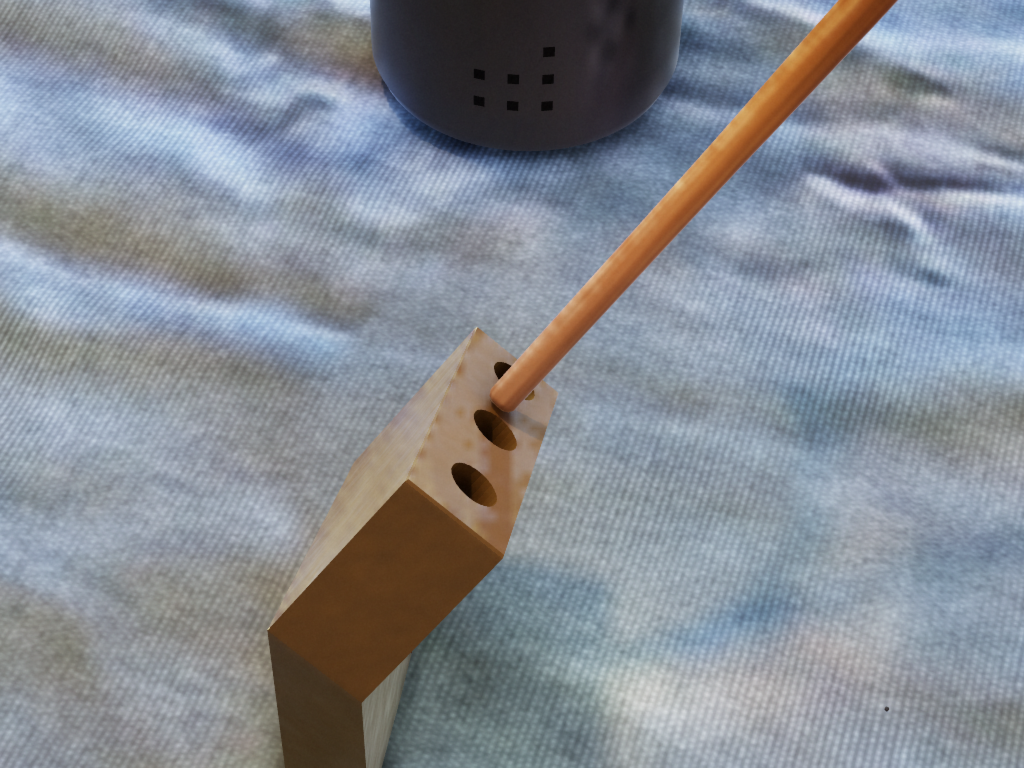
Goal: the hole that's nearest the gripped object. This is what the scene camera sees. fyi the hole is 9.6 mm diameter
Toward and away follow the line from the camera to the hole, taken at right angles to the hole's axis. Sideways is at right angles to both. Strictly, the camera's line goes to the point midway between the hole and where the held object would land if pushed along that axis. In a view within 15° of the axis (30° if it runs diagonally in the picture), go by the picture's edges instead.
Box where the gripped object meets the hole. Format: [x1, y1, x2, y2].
[420, 280, 610, 470]
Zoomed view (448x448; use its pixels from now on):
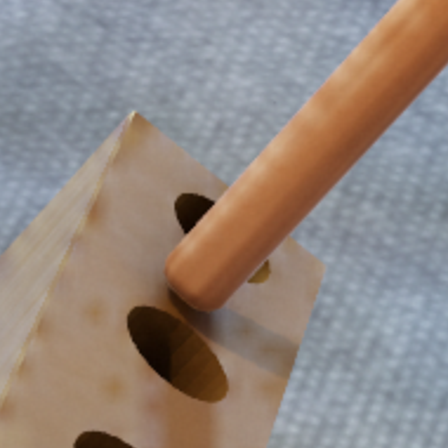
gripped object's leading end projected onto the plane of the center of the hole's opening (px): [177, 301]
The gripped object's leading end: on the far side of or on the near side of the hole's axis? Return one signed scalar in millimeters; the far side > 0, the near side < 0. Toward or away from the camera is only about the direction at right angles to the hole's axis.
6.7
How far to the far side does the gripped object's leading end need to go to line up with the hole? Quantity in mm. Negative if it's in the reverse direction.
-6.7
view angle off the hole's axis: 64°
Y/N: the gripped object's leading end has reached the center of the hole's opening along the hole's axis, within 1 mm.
yes
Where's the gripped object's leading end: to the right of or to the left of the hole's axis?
left
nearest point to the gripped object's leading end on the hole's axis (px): [183, 347]
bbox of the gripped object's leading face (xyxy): [155, 269, 210, 321]
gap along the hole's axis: 0.7 mm
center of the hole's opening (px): [177, 353]
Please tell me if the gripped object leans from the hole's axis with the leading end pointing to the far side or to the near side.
near side
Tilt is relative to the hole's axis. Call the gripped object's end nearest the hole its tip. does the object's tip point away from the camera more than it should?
no
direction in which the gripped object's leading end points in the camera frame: [-0.67, 0.73, 0.15]
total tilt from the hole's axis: 16°
